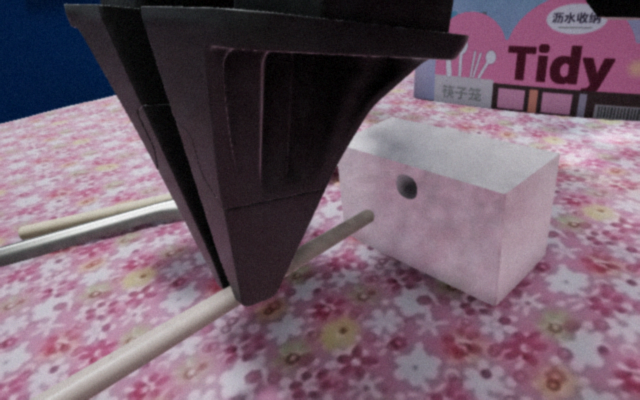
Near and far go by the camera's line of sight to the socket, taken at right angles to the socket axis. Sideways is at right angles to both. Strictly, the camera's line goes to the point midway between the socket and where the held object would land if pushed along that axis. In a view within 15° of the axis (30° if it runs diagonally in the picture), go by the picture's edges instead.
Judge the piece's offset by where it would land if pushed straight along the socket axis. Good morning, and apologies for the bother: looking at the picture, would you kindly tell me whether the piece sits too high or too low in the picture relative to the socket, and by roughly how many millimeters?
Too low, by 1.8 mm
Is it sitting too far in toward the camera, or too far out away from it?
Too far out away from it
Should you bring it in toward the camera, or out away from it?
In toward the camera
